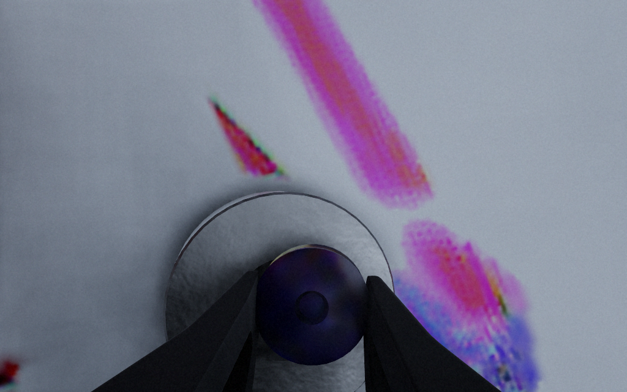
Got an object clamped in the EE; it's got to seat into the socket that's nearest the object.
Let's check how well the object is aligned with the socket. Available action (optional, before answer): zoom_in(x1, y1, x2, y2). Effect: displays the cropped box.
zoom_in(140, 162, 370, 392)
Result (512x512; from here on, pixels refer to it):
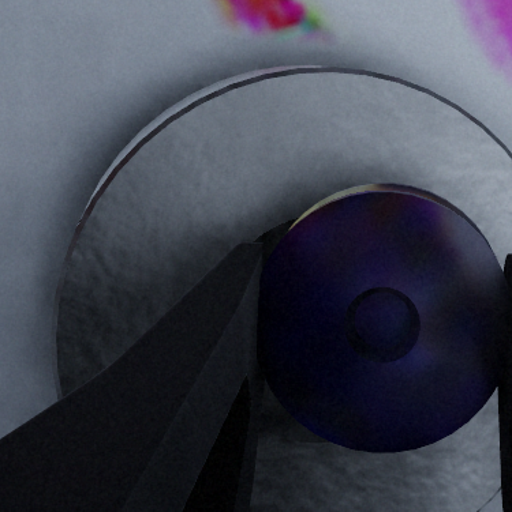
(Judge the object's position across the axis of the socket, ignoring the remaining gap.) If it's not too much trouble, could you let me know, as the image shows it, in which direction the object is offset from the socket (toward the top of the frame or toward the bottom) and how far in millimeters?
Toward the top of the frame, 5.1 mm
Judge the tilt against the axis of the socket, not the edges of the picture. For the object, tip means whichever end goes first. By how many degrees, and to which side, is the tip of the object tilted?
14° to the right
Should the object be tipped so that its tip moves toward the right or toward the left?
Its tip should move toward the left.
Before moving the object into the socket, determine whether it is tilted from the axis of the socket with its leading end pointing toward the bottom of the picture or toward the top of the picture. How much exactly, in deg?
1 degree down
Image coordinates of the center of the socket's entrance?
[325, 328]
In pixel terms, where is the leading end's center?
[384, 300]
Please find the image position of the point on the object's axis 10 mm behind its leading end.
[382, 321]
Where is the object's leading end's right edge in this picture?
[504, 300]
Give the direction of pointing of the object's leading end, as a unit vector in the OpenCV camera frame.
[0.02, 0.00, 1.00]
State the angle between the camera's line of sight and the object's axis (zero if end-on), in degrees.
13
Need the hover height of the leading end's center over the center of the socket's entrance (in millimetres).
8.0
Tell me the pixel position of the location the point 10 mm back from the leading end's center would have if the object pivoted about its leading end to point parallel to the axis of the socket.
[405, 323]
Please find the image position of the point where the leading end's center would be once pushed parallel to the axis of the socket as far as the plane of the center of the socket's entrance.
[370, 285]
